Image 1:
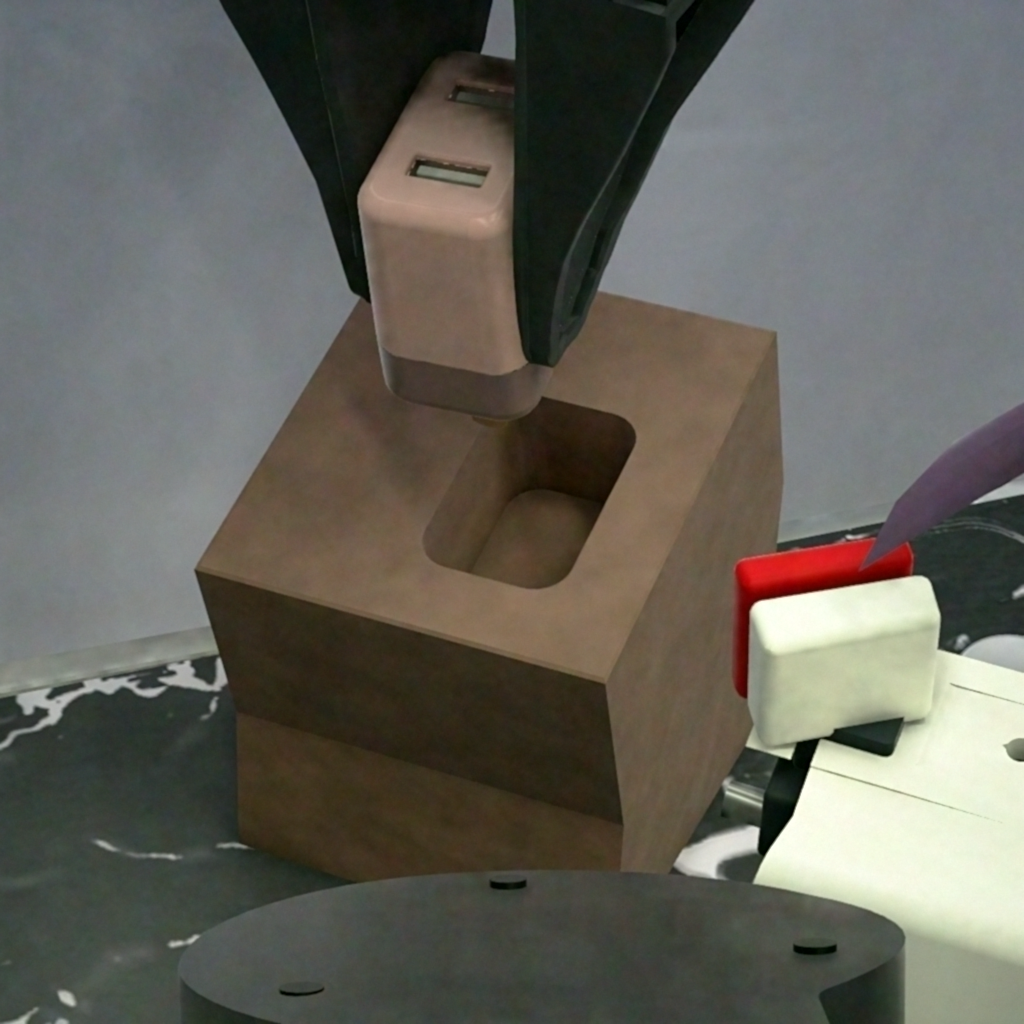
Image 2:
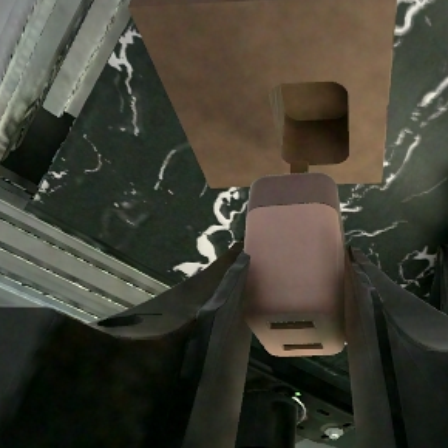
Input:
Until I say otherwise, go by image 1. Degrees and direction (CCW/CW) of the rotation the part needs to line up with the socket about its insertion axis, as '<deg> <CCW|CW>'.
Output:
4 CW
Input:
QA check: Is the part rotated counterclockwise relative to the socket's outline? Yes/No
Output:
Yes
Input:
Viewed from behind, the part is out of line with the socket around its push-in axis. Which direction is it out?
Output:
Counterclockwise
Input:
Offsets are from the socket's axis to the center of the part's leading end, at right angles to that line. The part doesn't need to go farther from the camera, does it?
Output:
No, it doesn't.
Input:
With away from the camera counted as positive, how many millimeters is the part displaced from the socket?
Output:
1.8 mm
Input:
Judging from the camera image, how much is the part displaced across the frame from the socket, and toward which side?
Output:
2.2 mm toward the left
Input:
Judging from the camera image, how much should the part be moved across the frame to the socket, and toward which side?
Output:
2.2 mm toward the right
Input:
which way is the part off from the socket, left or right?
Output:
left
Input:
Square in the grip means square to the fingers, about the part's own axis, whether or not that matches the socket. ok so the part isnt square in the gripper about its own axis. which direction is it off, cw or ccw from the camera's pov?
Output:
ccw
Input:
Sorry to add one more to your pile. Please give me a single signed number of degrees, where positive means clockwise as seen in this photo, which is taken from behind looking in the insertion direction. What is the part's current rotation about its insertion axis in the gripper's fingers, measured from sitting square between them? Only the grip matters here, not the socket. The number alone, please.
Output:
-9
